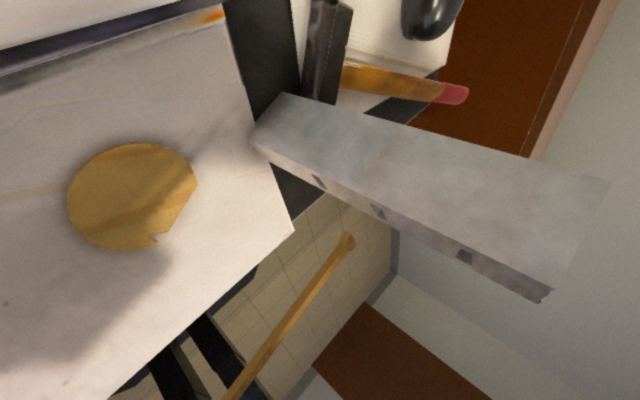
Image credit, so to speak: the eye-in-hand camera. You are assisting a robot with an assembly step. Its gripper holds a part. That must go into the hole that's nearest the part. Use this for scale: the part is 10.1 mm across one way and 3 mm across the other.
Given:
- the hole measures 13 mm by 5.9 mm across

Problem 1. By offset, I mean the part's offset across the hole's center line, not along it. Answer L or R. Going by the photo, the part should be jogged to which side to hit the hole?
R
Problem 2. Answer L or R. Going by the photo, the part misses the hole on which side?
L
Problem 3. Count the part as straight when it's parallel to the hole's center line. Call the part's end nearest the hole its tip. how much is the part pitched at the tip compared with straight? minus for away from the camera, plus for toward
-4°
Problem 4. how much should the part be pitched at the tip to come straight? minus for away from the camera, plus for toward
+4°
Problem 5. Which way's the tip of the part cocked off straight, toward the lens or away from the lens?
Away
